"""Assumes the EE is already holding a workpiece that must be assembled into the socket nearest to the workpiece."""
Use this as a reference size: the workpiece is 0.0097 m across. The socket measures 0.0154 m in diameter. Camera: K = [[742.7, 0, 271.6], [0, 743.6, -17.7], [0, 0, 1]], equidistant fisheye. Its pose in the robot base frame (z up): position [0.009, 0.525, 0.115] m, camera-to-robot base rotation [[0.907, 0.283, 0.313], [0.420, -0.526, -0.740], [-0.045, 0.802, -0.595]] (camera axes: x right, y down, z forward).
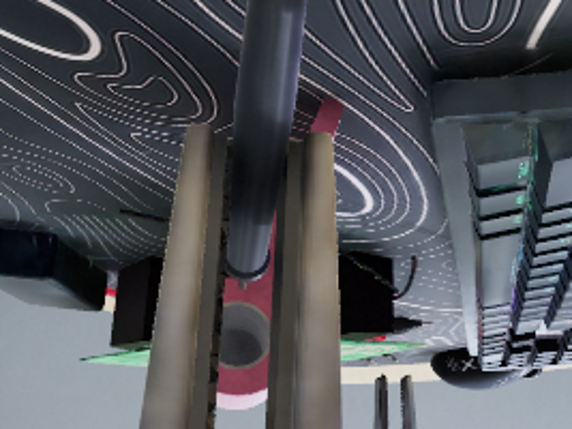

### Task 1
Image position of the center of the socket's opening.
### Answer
(237, 335)

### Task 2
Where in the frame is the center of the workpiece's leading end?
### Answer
(242, 288)

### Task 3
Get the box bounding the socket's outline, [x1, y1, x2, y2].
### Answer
[205, 305, 269, 366]

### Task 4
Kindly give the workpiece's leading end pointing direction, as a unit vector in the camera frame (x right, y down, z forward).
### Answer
[-0.07, 0.68, 0.73]

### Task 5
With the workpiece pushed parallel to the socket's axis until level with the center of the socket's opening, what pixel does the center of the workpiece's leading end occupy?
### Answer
(240, 303)

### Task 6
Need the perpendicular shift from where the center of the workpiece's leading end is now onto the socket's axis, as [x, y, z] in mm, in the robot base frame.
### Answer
[-0.4, -0.1, 8.2]

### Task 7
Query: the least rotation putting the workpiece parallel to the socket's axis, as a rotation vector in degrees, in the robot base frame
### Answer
[6, 3, 1]

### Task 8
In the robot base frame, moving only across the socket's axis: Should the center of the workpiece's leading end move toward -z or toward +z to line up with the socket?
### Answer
+z

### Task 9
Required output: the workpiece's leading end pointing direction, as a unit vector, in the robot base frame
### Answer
[0.35, -0.93, 0.12]

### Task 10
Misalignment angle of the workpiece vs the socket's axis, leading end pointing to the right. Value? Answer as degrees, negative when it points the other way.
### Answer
-1

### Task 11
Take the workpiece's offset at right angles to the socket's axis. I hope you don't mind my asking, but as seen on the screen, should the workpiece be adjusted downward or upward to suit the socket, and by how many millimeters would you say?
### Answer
Downward, 8.2 mm

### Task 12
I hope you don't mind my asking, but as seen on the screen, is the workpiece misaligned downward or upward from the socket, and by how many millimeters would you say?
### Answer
Upward, 8.2 mm

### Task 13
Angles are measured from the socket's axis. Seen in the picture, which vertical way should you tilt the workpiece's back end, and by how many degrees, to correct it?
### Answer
Down, 7°

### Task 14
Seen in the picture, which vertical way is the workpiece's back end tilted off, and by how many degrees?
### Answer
Up, 7°

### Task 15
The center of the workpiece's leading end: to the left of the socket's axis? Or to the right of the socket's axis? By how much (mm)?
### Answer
Right, 0.8 mm
